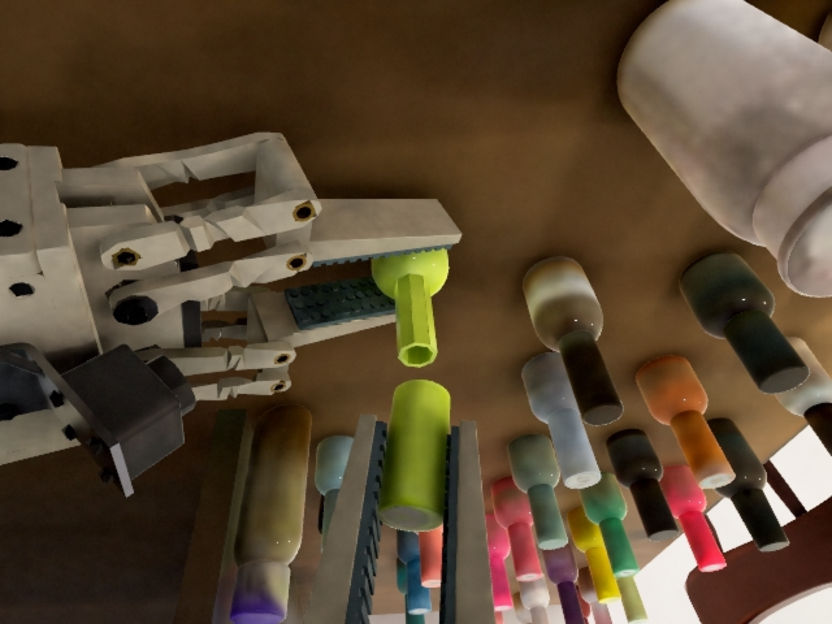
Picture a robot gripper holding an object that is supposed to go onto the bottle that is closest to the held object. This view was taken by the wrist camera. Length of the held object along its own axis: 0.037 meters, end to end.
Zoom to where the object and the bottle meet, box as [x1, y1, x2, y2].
[270, 280, 560, 570]
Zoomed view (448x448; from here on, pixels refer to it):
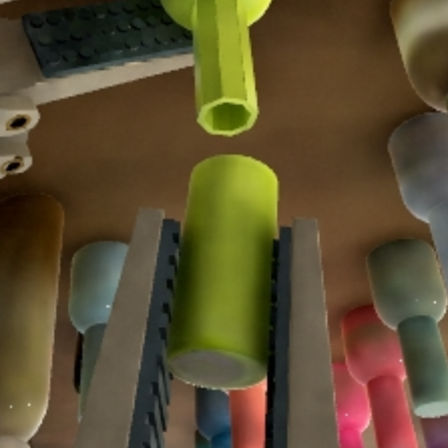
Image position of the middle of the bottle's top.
[227, 117]
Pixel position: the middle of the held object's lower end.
[234, 179]
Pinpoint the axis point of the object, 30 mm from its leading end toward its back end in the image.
[220, 329]
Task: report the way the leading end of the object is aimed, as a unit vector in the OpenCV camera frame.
[0.08, -0.71, 0.70]
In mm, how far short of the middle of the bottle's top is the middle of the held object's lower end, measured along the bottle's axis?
18.0 mm
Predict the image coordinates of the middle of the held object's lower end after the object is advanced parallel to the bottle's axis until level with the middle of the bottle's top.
[227, 106]
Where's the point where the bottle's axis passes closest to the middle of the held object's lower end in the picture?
[233, 189]
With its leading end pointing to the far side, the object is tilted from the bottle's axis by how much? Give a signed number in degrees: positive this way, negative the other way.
0.9
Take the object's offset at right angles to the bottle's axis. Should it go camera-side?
No.
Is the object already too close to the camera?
Yes
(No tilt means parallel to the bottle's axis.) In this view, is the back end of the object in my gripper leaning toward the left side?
Yes
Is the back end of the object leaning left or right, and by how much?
Left, 8.6°
